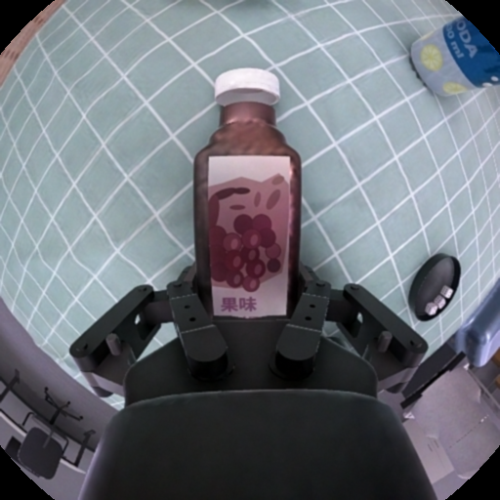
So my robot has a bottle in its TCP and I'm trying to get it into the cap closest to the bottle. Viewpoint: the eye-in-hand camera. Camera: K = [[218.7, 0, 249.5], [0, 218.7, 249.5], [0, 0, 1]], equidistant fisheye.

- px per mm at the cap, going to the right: 1.6
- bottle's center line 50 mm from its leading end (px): (248, 188)
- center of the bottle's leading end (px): (247, 113)
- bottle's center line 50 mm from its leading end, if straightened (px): (248, 189)
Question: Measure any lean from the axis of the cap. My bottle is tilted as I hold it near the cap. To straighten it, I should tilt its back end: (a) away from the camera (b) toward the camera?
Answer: a
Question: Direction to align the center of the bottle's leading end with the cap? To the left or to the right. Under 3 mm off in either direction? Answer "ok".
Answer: ok
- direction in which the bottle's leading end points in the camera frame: [-0.01, -0.98, -0.18]
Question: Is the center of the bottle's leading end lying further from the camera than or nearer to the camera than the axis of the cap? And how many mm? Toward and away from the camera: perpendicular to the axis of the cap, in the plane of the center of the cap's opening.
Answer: further, 1.9 mm
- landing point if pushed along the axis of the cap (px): (247, 100)
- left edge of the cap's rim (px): (218, 100)
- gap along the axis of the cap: 9.6 mm
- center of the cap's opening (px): (247, 99)
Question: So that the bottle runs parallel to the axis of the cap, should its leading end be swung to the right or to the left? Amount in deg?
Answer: 0°
